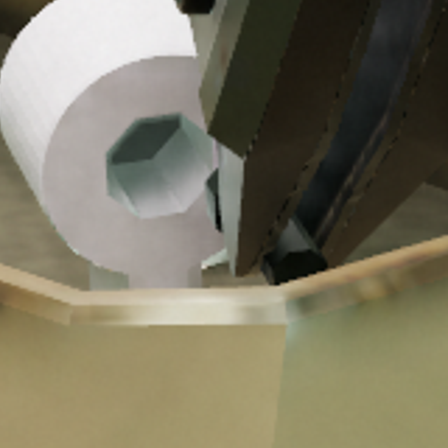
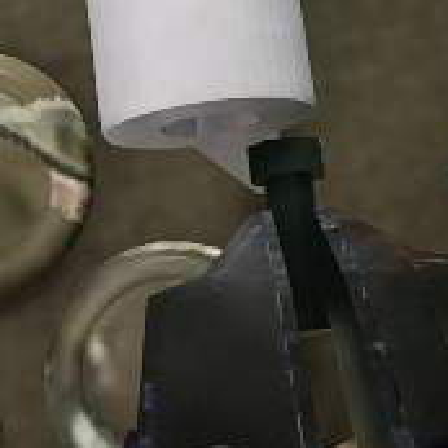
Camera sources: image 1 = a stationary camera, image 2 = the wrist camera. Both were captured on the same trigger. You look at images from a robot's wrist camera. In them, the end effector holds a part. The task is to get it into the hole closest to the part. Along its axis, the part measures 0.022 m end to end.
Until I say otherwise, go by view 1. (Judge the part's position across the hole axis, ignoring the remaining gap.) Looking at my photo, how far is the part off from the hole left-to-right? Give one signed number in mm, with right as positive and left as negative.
+8.2 mm
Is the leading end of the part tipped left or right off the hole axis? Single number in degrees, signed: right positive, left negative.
1
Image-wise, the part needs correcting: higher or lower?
Higher
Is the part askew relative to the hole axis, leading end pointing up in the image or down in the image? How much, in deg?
Down, 2 degrees
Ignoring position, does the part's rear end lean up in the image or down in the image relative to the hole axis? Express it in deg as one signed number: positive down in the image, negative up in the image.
-2
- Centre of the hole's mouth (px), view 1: (160, 166)
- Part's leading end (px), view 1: (246, 191)
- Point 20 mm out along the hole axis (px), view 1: (211, 249)
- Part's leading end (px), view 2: (284, 145)
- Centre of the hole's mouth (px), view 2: (209, 124)
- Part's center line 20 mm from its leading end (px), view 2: (305, 318)
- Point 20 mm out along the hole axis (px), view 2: (232, 297)
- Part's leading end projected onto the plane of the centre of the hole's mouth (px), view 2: (280, 118)
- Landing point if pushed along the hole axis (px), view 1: (237, 178)
